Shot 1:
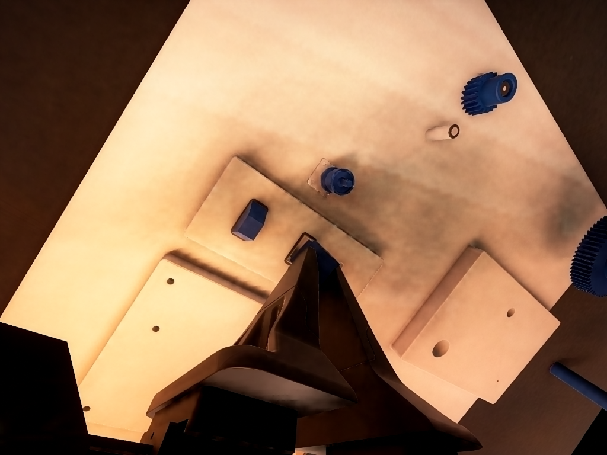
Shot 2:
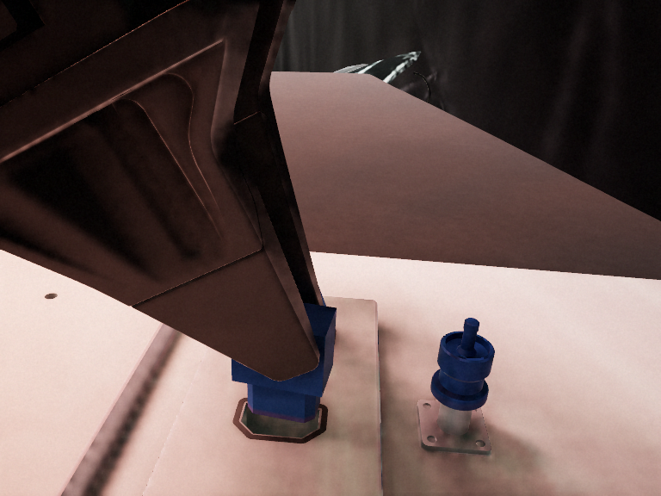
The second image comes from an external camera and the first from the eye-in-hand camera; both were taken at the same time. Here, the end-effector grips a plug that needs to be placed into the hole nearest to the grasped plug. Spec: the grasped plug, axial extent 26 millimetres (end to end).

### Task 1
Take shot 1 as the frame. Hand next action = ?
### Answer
It's lined up and straight, so push it straight in.
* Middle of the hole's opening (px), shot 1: [302, 252]
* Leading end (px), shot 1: [304, 253]
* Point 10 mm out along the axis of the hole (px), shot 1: [307, 258]
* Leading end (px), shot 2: [283, 407]
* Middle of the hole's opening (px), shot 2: [280, 420]
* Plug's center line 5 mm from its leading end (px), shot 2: [283, 390]
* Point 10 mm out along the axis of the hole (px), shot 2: [281, 387]
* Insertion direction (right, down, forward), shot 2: [-0.06, 0.90, 0.43]
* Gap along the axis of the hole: 3.7 mm
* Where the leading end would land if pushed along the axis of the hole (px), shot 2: [282, 418]
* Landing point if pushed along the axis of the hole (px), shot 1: [302, 251]
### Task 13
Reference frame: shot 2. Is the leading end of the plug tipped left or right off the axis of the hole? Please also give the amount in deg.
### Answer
Right, 1°
